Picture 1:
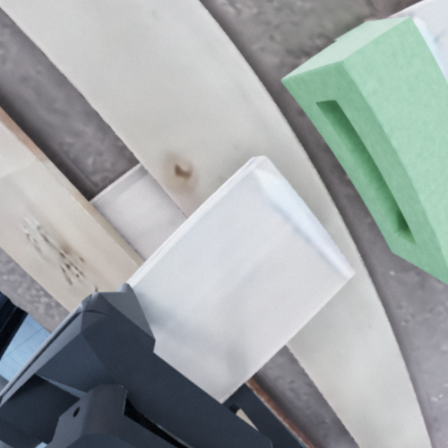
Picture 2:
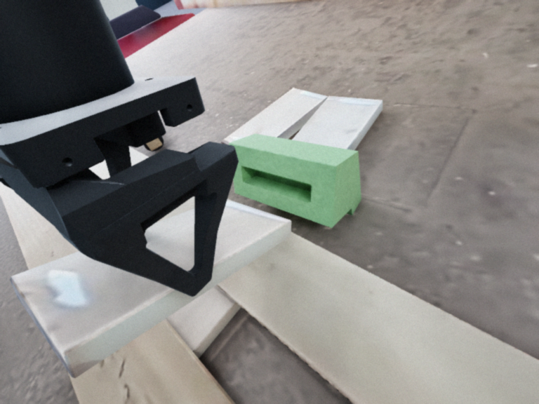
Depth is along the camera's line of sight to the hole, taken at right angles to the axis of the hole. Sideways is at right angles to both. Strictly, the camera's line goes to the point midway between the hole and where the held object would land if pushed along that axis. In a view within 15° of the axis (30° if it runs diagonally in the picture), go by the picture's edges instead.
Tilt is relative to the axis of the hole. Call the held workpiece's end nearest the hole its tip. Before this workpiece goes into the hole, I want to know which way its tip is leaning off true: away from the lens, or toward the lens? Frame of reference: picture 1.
Away from the lens
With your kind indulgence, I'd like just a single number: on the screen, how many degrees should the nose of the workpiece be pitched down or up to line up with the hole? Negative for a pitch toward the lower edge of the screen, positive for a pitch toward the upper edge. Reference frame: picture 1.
-4°
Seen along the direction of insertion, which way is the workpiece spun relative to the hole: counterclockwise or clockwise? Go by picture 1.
It's spun counterclockwise.
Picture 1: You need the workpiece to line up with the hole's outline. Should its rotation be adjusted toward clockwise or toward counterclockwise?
It should be adjusted toward clockwise.
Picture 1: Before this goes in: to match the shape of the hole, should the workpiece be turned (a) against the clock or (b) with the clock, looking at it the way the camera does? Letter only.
b
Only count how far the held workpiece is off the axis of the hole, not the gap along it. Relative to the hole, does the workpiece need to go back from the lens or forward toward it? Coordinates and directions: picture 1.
Forward toward the lens, 17.3 mm.
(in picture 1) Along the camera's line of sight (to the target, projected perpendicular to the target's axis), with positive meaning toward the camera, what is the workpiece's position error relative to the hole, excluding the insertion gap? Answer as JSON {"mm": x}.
{"mm": -17.3}
